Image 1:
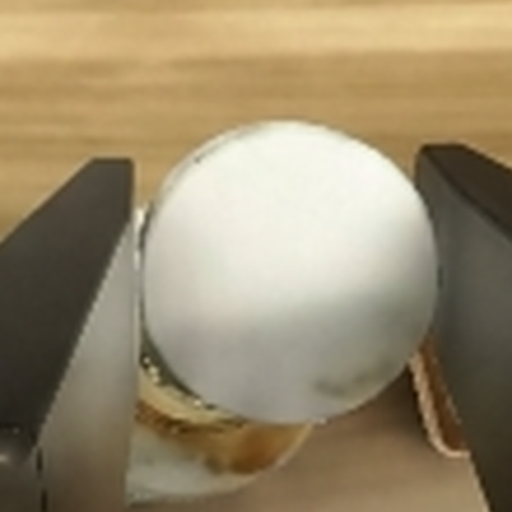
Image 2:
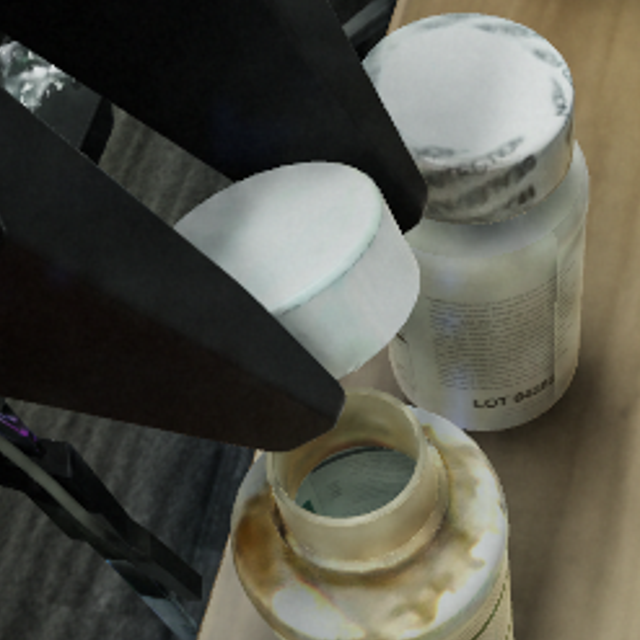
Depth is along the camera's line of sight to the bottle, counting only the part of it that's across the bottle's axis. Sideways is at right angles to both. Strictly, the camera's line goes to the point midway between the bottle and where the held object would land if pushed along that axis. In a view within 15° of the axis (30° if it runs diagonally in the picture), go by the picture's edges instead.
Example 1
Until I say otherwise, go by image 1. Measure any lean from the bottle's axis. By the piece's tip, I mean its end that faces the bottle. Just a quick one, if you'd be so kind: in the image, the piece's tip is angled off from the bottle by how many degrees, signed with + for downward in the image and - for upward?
-19°

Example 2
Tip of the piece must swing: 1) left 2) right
1

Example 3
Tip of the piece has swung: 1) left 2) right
2
